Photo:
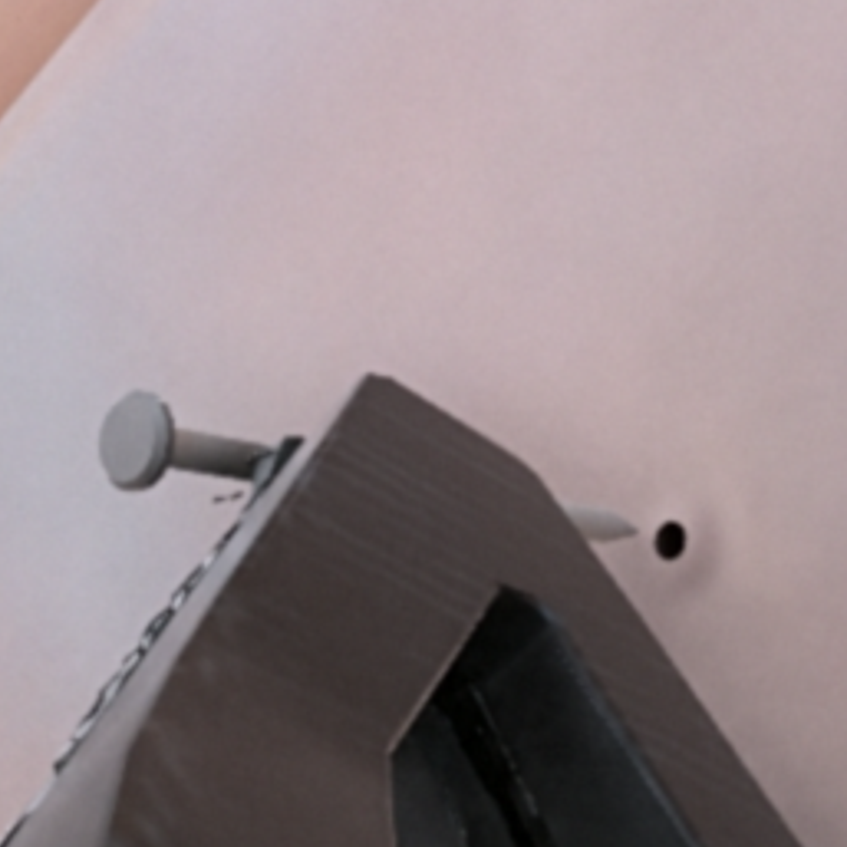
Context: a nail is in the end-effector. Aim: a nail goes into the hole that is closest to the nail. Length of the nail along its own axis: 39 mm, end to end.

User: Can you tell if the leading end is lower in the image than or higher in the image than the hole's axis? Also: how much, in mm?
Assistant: 0 mm
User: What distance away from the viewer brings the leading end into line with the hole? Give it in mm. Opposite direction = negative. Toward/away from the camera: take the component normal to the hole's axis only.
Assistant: -2
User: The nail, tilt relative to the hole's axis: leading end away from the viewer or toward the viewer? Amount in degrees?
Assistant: Toward, 0.7°
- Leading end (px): (636, 531)
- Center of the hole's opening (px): (670, 540)
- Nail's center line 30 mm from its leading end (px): (261, 464)
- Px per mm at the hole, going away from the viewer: 13.6
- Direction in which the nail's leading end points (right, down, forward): [0.62, 0.07, 0.78]
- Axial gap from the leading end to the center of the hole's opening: 0 mm
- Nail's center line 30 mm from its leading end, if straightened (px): (267, 461)
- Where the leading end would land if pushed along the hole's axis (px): (641, 532)
